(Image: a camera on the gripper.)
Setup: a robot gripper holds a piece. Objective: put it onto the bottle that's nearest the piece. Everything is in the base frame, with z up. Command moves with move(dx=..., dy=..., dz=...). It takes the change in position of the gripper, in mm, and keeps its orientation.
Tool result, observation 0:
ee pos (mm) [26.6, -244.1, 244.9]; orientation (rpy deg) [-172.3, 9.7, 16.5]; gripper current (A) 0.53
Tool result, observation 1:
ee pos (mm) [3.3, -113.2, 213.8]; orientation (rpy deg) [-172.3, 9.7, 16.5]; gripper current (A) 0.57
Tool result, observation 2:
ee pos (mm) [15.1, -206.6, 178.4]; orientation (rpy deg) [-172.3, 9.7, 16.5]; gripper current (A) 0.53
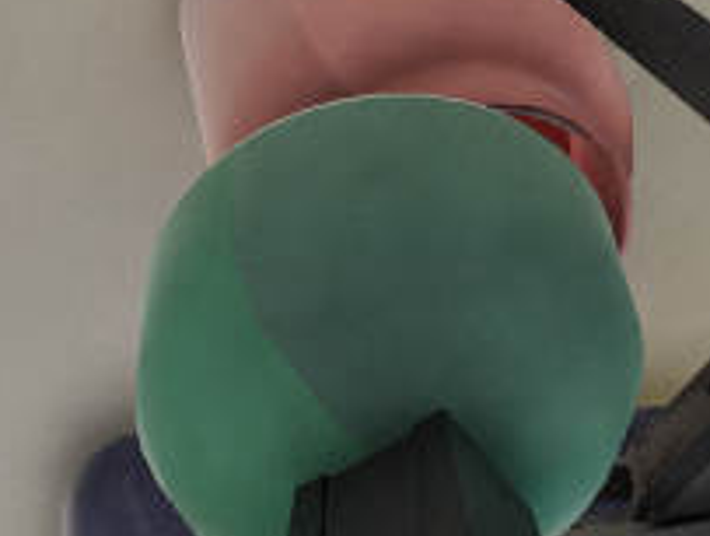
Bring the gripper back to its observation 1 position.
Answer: move(dx=-11.8, dy=93.4, dz=35.4)
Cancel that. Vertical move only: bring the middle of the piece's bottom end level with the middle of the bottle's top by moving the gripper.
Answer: move(dx=0.0, dy=0.0, dz=-6.2)
